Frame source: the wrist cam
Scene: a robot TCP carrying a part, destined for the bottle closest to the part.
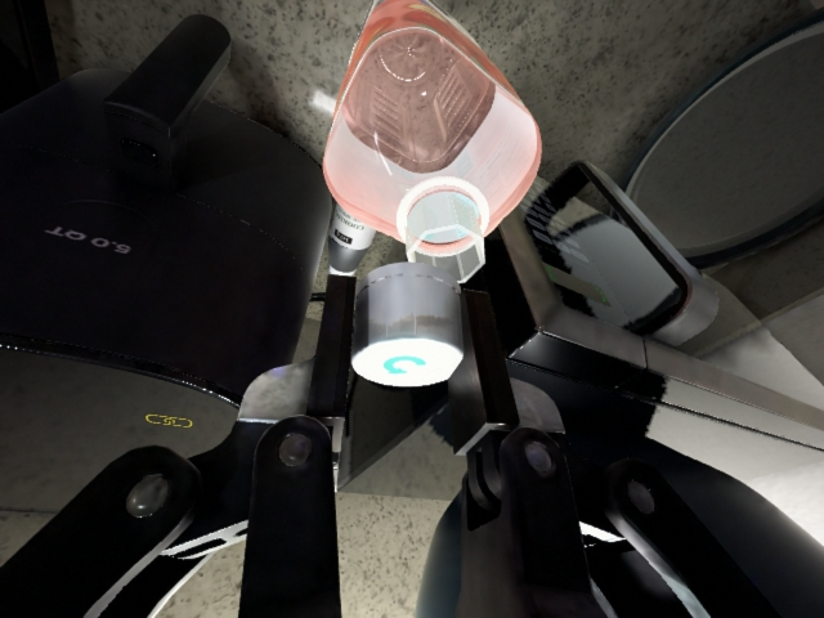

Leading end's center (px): (408, 295)
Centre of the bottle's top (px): (446, 258)
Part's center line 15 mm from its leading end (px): (409, 339)
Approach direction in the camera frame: [-0.05, -0.74, 0.67]
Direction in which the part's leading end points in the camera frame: [-0.01, -0.83, 0.56]
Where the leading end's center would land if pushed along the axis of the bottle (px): (407, 271)
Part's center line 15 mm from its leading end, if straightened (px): (411, 335)
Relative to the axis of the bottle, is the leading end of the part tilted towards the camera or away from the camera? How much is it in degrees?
7° towards
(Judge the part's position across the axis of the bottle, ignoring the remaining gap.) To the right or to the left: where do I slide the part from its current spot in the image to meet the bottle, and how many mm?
To the right, 13 mm
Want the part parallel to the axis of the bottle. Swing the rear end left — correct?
No
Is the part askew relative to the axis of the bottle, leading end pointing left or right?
Right
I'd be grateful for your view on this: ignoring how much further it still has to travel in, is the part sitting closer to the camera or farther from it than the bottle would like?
farther
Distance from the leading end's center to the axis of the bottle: 0.013 m
